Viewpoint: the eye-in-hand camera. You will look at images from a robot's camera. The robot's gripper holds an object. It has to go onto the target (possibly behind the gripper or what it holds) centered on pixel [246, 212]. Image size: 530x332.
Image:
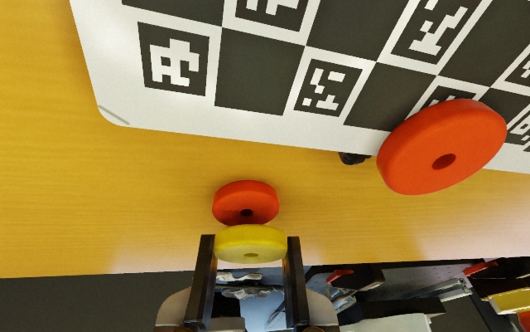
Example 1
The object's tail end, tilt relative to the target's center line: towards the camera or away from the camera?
away
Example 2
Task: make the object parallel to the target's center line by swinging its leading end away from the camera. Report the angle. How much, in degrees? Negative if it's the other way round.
6.2
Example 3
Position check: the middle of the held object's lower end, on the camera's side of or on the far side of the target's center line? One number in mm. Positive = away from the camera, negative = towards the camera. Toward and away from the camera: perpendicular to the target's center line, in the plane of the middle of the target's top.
0.2
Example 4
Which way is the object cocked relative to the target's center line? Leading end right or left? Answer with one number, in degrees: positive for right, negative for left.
3.7
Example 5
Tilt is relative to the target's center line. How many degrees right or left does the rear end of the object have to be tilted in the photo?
3.7° right.
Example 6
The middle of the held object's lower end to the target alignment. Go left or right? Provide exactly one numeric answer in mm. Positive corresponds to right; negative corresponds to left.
-1.8
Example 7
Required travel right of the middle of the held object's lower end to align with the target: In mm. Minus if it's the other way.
-1.8
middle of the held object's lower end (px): [251, 237]
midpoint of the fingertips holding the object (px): [251, 241]
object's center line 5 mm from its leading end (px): [250, 246]
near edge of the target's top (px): [245, 193]
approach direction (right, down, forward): [-0.09, -0.75, 0.66]
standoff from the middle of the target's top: 14.3 mm
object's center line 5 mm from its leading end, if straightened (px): [251, 246]
